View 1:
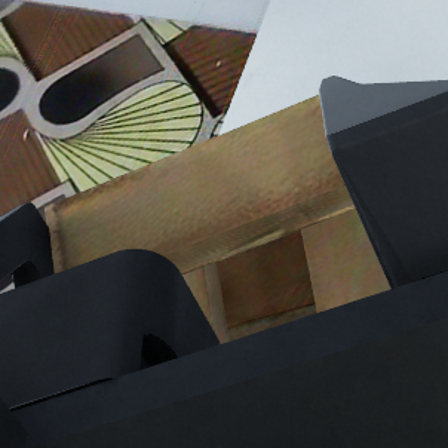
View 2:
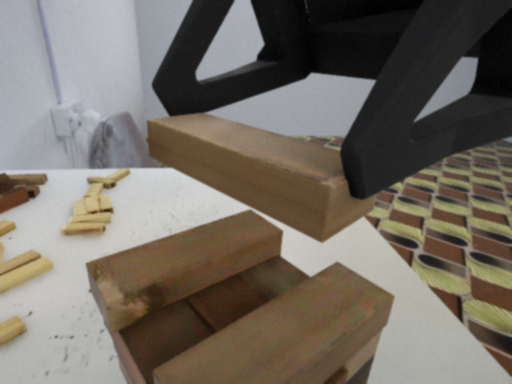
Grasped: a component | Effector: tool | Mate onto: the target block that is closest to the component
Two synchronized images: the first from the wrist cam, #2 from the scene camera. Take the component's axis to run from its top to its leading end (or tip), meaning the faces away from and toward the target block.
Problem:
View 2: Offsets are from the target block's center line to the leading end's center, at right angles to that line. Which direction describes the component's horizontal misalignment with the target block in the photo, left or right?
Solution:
Right

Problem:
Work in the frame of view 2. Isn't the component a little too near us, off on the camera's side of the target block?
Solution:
No

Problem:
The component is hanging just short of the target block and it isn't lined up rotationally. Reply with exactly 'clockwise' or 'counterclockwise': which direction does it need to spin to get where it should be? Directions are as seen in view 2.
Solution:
clockwise

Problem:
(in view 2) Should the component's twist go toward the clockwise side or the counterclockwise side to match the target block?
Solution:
clockwise
